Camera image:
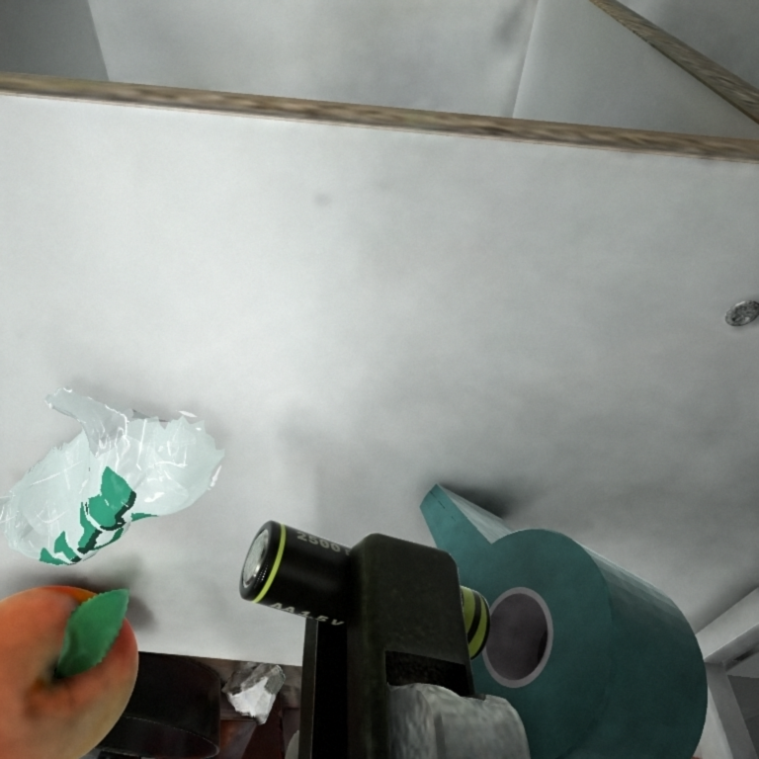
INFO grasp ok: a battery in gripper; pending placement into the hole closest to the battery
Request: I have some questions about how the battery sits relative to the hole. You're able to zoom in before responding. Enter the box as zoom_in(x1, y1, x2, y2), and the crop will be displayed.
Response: zoom_in(230, 380, 600, 750)
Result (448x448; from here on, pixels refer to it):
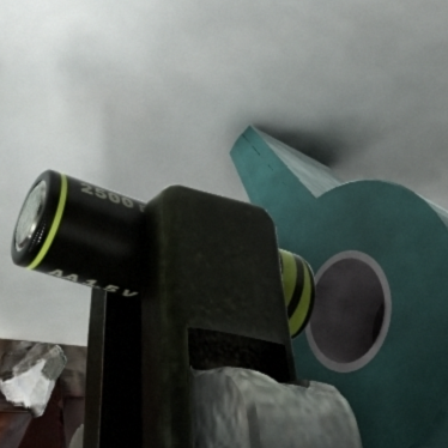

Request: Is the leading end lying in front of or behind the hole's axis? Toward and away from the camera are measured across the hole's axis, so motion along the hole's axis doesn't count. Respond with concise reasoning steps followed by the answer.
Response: Leading end at (296, 299), hole at (345, 308)
Gap along the axis ≈ 12.3 mm
Pushed straight in, it lands at (345, 319)
Its miss has a component of 3.0 px toward the viewer
Scale that way ≈ 4.21 px/mm
Offset = 3.0 / 4.21 = 0.7 mm
Final answer: In front

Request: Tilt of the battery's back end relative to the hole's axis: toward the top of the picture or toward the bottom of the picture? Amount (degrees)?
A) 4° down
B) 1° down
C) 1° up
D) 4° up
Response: A

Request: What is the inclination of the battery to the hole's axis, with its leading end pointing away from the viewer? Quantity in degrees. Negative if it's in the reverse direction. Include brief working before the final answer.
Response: Leading end at (296, 299)
50 mm back along its center line: (32, 215)
If it were straight, that would be at (48, 197)
The difference has a component of 8.1 px away from the viewer
At about 2.31 px/mm, that's 8.1 / 2.31 = 3.5 mm
Its back end leans asin(3.5 / 50) = 4° that way, so its leading end points toward the viewer
Final answer: -4

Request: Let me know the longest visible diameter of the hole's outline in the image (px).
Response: 106 px

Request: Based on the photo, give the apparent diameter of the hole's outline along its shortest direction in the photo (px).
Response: 74 px

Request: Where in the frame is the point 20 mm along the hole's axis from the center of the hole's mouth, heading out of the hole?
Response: (264, 274)

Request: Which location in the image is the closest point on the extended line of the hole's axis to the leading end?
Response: (297, 288)
